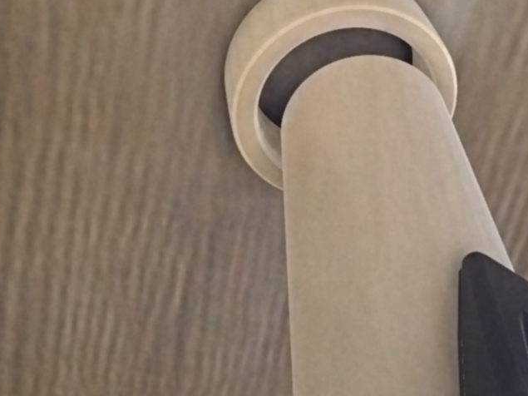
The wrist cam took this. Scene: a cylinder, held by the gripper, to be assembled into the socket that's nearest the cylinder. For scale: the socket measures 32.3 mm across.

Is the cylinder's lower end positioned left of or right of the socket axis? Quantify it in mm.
Right, 1.4 mm

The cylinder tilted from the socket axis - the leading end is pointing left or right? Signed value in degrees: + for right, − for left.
5

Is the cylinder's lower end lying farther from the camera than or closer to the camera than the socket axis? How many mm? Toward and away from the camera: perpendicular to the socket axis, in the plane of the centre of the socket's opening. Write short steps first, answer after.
Leading end at (365, 130), socket at (349, 110)
Gap along the axis ≈ 4.3 mm
Pushed straight in, it lands at (359, 117)
Its miss has a component of 10.2 px farther from the camera
Scale that way ≈ 4.47 px/mm
Offset = 10.2 / 4.47 = 2.3 mm
So: Farther, 2.3 mm

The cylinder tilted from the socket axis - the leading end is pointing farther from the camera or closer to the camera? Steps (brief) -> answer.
If it were straight, the cylinder would be seen about 37° from end-on
It's seen about 31° from end-on
Its rear end leans 37 - 31 = 6° closer to the camera, so its leading end points farther from the camera
So: Farther

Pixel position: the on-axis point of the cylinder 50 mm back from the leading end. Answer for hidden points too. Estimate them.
(410, 334)

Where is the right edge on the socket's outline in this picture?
(435, 76)

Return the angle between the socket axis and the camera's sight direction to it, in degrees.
35°

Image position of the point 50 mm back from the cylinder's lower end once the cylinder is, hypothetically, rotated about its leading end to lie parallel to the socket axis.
(452, 348)
